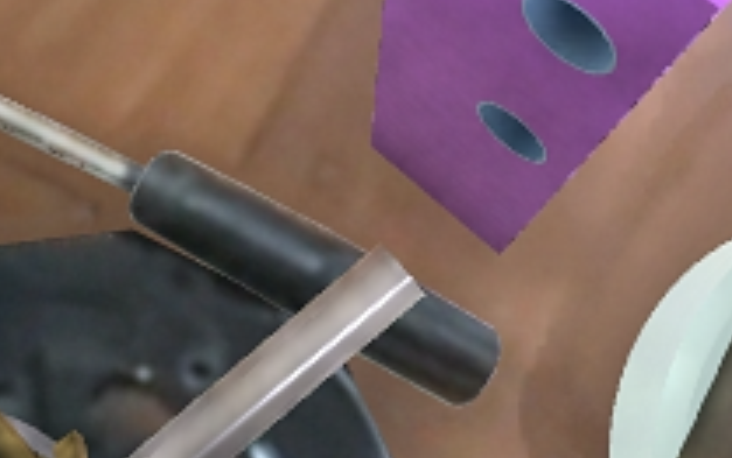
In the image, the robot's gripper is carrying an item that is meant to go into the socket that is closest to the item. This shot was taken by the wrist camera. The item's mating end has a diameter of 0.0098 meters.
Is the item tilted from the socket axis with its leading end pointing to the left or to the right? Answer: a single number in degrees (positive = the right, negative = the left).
7.9
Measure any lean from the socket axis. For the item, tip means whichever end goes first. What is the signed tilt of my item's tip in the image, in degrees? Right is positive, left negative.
7.9°
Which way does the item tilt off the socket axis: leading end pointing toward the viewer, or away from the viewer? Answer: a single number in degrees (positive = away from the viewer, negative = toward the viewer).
-8.4
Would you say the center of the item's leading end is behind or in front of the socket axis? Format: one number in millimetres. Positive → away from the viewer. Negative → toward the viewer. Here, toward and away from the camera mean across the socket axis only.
5
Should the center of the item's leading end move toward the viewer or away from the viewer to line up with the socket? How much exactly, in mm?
Toward, 5 mm
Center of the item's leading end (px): (402, 268)
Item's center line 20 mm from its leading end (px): (298, 357)
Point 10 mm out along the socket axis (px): (467, 182)
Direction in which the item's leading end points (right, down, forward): [0.76, -0.65, 0.01]
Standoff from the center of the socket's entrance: 25 mm
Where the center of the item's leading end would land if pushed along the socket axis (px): (510, 147)
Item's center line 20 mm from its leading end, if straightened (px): (311, 371)
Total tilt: 11.6 deg
